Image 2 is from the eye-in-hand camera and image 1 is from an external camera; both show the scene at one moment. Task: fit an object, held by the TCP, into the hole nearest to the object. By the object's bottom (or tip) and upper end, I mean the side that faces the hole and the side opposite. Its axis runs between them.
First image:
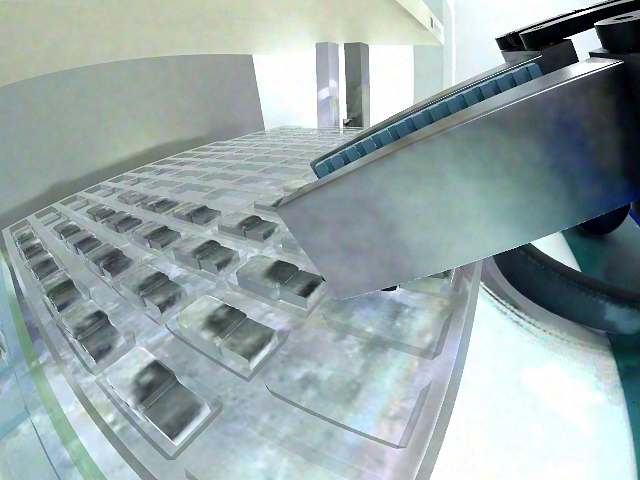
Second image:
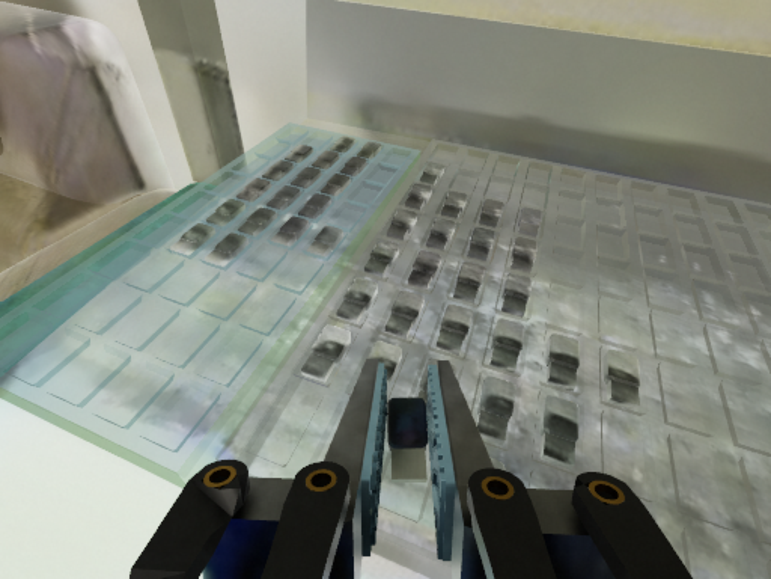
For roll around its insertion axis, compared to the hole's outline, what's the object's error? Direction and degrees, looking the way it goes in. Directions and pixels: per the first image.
Counterclockwise 20.4°

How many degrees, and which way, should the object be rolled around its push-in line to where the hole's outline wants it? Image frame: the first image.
20.4° clockwise.

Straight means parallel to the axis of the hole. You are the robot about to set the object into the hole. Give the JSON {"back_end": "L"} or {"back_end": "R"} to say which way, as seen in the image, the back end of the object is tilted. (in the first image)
{"back_end": "R"}

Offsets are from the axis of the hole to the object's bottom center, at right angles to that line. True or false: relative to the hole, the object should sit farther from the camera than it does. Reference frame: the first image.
True

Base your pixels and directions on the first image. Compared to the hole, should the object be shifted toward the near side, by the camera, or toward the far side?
Toward the far side, 2 mm.

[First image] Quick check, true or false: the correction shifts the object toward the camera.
False

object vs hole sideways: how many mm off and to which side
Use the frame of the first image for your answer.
4 mm, left

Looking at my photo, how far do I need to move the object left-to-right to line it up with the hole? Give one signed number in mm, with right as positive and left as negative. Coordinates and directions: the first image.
+4 mm

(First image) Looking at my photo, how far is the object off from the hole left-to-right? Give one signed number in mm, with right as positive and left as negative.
-4 mm

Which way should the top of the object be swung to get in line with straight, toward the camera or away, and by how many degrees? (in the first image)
Away from the camera, 4.2°
